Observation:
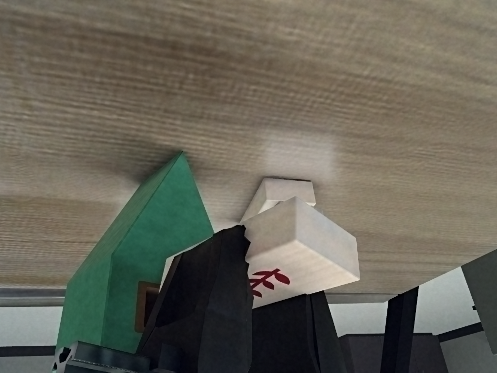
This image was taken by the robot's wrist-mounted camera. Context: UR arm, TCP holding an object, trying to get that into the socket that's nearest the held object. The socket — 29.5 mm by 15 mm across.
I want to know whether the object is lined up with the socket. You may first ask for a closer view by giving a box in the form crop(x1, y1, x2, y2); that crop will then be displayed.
crop(110, 93, 390, 373)
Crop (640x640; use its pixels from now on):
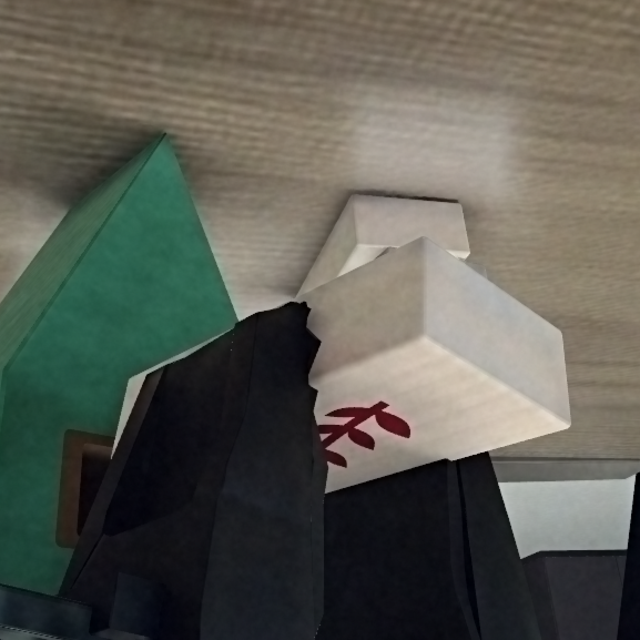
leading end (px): [192, 448]
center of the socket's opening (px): [157, 499]
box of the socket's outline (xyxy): [76, 442, 226, 552]
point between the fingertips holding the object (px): [321, 379]
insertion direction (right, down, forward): [-0.68, 0.42, 0.60]
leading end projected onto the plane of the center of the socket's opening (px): [142, 470]
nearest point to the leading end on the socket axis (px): [207, 479]
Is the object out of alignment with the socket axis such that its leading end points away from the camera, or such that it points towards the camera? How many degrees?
towards, 0.2 degrees
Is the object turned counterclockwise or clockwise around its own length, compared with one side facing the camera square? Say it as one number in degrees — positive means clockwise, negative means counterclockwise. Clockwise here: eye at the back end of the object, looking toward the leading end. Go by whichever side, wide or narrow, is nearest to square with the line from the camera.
35.0
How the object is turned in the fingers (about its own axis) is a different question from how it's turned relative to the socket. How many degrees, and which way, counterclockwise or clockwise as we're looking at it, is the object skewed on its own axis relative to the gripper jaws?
2.1 degrees clockwise
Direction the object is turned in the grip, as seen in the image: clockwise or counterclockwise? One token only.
clockwise
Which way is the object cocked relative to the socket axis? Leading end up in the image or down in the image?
up
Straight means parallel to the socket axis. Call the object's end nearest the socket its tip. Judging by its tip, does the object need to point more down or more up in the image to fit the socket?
down
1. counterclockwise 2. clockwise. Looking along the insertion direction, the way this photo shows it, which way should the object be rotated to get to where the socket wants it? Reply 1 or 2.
1
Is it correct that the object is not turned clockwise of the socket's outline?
No
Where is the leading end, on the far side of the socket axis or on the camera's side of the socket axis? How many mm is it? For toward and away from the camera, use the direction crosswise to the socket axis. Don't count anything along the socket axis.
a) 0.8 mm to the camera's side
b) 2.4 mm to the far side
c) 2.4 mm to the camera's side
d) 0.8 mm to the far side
a
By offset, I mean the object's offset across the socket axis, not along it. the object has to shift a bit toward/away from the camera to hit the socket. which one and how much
away, 0.8 mm
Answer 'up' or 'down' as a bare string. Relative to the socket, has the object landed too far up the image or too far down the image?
up
